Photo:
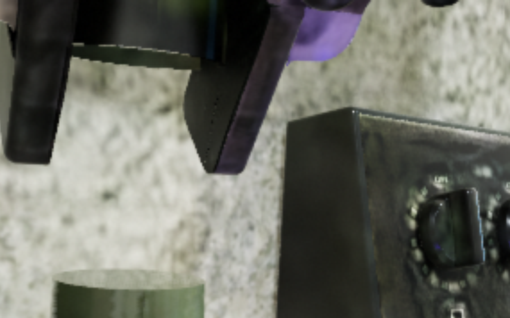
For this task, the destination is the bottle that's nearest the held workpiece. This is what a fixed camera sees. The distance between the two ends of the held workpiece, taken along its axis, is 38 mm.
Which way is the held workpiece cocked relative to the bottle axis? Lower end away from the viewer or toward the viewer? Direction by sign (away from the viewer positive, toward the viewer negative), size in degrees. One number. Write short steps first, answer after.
If it were straight, the held workpiece would be seen about 97° from end-on
It's seen about 96° from end-on
Its upper end leans 97 - 96 = 1° toward the viewer, so its lower end points away from the viewer
So: 1
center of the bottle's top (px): (130, 278)
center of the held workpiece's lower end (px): (137, 58)
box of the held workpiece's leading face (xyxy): [43, 43, 225, 70]
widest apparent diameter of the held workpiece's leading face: 182 px
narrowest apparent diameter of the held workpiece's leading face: 19 px
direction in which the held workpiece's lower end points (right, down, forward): [-0.07, 0.98, 0.16]
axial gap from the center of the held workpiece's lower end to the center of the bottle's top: 39.3 mm
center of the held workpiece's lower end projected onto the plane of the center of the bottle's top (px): (130, 280)
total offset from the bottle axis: 2.2 mm
